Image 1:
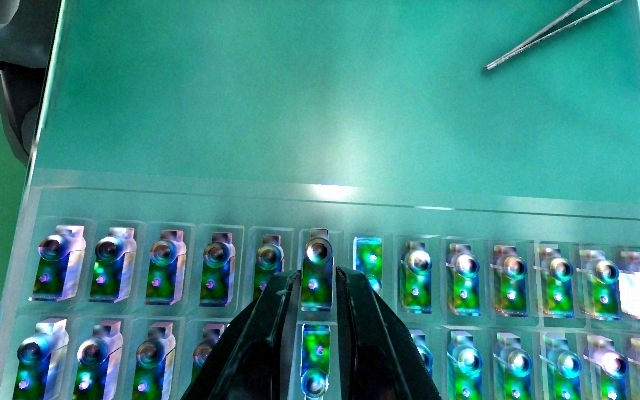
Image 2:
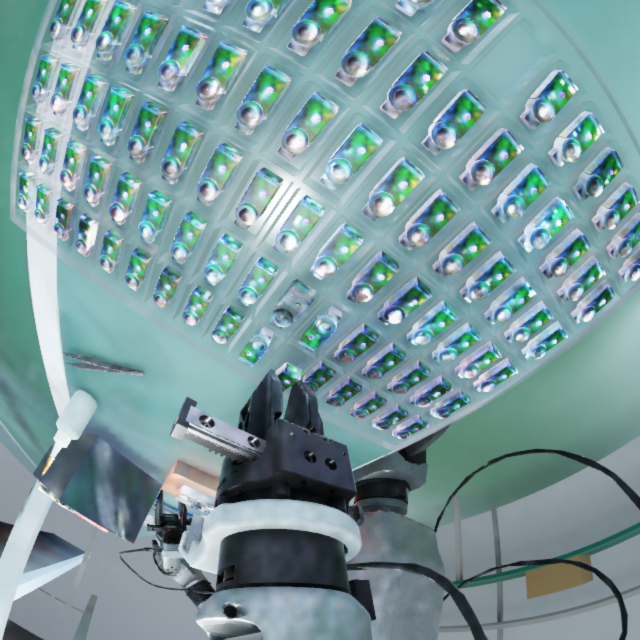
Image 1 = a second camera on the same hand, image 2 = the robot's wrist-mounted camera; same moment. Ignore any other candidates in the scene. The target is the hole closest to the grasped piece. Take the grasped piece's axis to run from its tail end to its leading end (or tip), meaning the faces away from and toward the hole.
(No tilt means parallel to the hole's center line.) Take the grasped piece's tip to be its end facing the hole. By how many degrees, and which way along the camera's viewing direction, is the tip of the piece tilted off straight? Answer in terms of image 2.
7° toward the camera

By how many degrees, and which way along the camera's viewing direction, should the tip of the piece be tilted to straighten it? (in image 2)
7° away from the camera

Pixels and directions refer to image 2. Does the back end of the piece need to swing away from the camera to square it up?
No

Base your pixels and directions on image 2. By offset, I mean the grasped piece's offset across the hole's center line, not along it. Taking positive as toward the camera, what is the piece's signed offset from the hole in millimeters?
-4.1 mm
